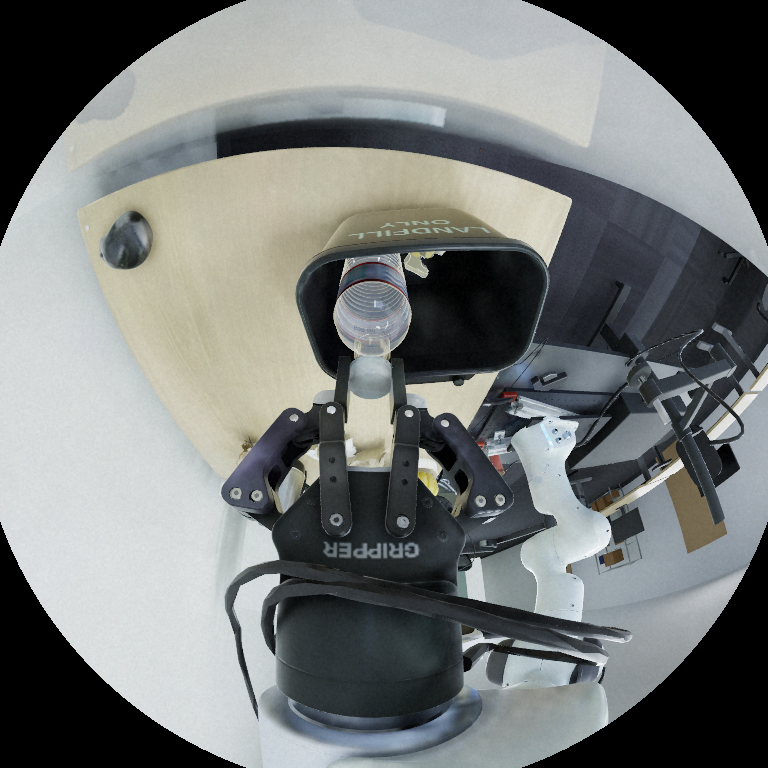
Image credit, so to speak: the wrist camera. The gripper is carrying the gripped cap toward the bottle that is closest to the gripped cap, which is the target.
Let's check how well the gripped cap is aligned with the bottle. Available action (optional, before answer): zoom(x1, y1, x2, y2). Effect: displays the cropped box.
zoom(310, 300, 410, 400)
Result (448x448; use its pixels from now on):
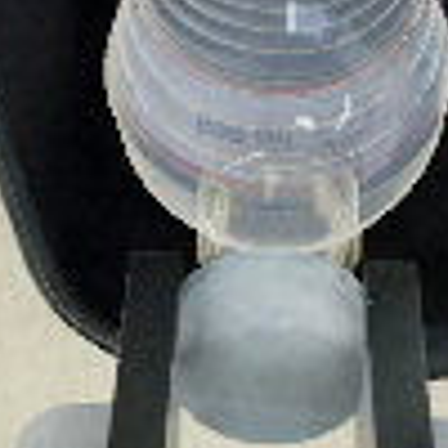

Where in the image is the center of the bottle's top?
[278, 250]

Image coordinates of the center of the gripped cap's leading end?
[272, 322]

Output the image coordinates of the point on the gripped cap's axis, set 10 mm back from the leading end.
[271, 375]

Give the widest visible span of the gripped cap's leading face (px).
206

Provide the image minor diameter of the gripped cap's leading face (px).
142

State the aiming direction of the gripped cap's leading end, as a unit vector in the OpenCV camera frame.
[-0.02, -0.75, 0.66]

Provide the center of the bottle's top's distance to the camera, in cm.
19.4 cm

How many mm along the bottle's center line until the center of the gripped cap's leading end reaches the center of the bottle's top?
19.3 mm

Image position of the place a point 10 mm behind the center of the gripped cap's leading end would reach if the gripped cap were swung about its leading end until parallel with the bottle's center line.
[272, 374]

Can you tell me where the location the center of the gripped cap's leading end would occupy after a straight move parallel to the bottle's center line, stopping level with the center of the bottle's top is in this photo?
[273, 232]

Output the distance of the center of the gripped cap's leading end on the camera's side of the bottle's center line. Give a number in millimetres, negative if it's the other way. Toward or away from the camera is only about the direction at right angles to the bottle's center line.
3.9
